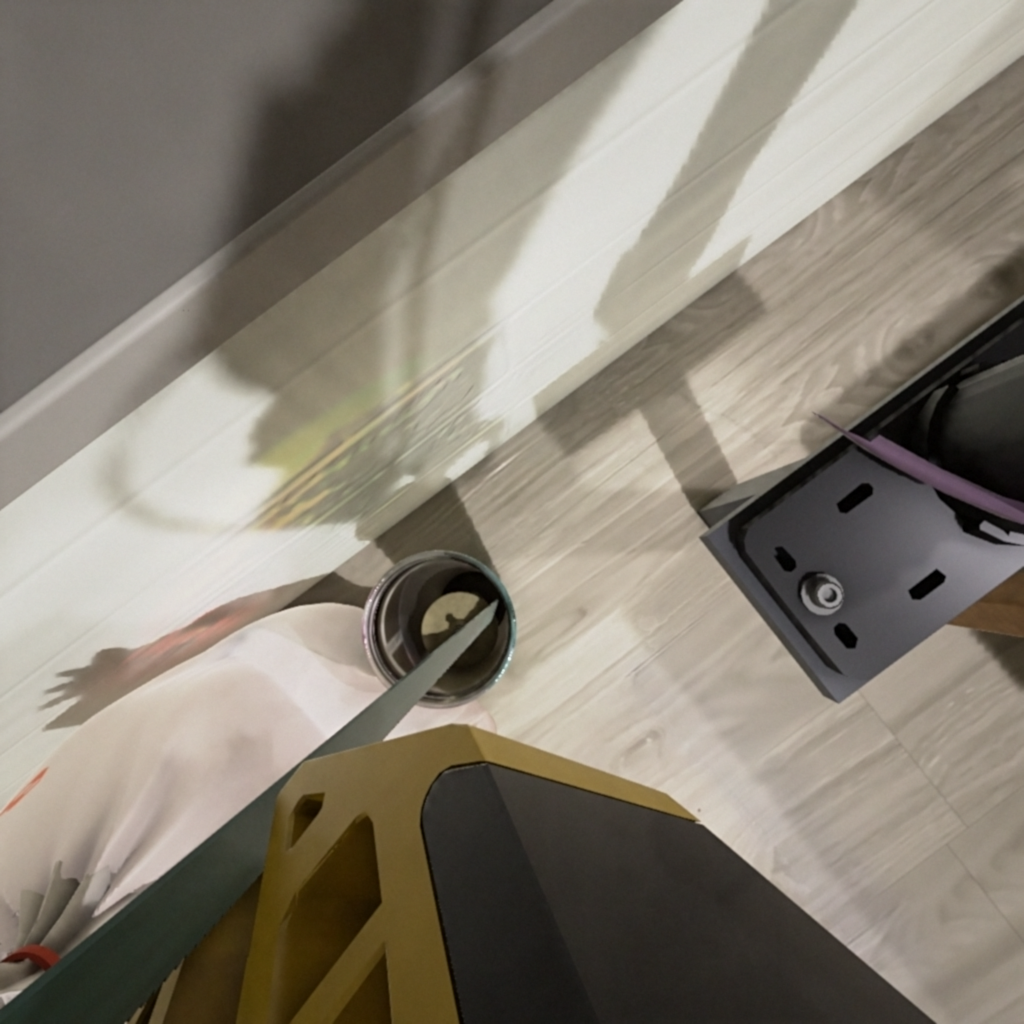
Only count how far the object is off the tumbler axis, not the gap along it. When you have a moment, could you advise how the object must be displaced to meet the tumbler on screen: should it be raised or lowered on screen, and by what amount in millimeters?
Lowered, 12.7 mm

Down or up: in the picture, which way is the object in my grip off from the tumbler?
up

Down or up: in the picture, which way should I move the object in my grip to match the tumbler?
down

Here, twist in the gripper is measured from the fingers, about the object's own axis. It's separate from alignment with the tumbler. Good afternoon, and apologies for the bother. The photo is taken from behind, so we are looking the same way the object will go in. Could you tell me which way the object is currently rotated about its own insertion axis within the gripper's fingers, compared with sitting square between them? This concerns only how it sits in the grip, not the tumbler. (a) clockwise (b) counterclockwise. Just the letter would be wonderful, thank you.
b

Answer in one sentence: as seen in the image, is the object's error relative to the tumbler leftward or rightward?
Its error is rightward.
